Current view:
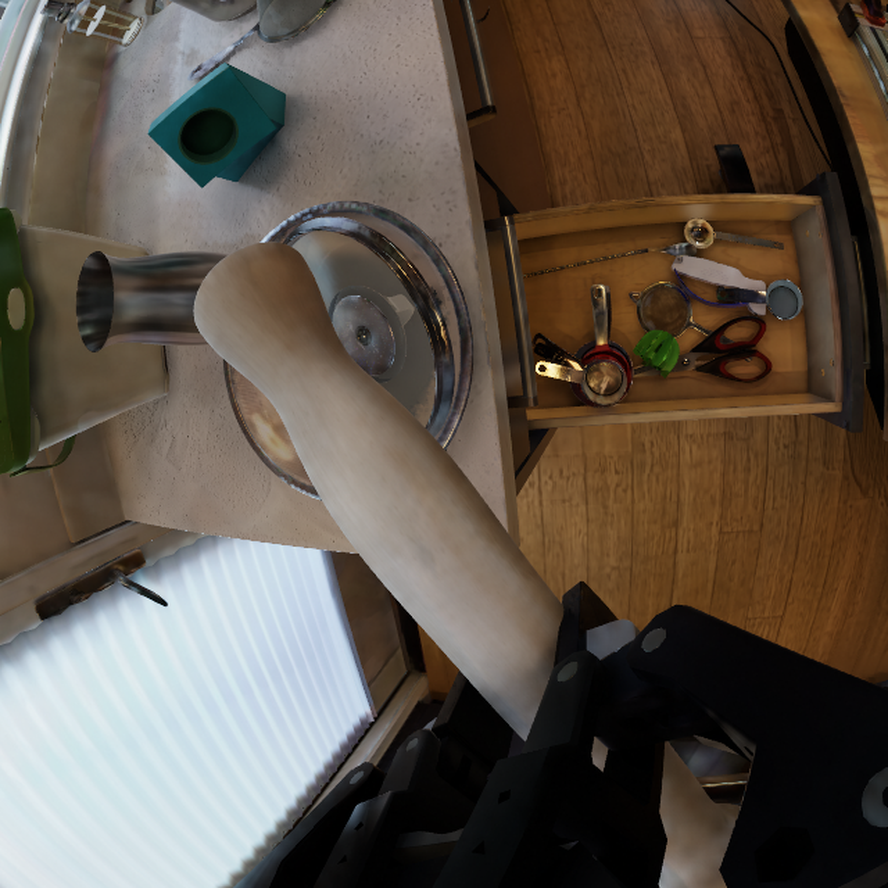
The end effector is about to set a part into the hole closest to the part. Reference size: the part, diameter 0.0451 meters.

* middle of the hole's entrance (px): [208, 136]
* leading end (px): [248, 291]
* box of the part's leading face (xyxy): [193, 239, 300, 336]
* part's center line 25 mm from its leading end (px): [279, 335]
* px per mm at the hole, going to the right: 1.2
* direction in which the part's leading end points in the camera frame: [-0.62, -0.76, 0.21]
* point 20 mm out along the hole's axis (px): [209, 141]
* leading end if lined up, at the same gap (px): [246, 298]
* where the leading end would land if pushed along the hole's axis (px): [209, 132]
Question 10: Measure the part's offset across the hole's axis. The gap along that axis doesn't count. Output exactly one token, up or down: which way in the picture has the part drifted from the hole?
up
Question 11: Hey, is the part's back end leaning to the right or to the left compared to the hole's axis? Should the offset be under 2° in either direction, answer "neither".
right
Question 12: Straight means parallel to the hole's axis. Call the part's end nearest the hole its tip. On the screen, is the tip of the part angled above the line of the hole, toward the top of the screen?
Yes
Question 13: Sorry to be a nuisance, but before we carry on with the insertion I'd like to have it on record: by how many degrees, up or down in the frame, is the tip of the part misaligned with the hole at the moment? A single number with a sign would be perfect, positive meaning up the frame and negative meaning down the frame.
+11°
